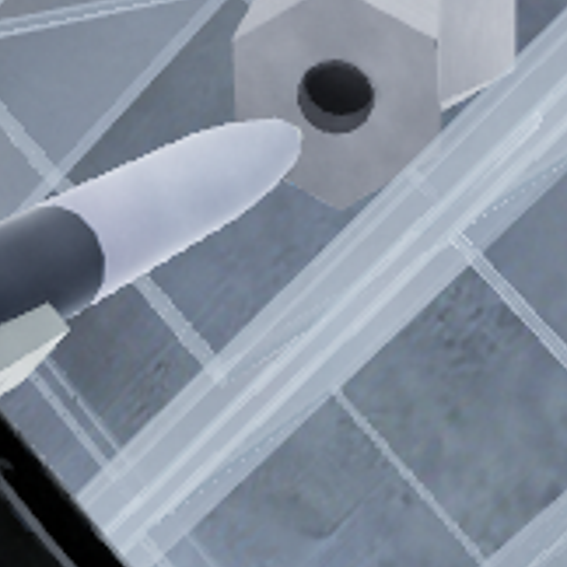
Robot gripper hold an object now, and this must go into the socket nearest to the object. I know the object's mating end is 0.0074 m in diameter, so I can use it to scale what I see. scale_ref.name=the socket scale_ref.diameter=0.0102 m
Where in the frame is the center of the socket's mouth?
(335, 97)
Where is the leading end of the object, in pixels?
(292, 135)
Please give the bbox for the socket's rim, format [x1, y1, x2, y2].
[297, 59, 373, 134]
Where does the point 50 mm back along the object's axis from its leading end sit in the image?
(144, 211)
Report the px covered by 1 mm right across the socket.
7.6
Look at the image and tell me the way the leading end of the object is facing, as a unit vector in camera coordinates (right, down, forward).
[0.41, -0.02, 0.91]
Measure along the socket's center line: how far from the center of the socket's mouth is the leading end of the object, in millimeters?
Can't tell exactly from nearly end-on: about 0 to 20 mm. A side view would settle it.
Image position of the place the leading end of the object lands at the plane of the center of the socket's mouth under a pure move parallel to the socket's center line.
(299, 111)
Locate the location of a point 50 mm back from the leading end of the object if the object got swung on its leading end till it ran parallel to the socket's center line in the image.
(252, 257)
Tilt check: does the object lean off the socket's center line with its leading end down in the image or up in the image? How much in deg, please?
down, 4°
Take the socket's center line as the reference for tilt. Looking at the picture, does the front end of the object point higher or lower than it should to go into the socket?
lower
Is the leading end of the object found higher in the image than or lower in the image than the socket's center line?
lower
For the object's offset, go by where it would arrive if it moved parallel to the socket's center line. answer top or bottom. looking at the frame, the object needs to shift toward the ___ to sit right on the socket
top
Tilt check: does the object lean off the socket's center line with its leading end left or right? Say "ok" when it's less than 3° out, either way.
right
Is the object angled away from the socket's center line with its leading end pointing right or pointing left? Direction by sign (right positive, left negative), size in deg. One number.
+13
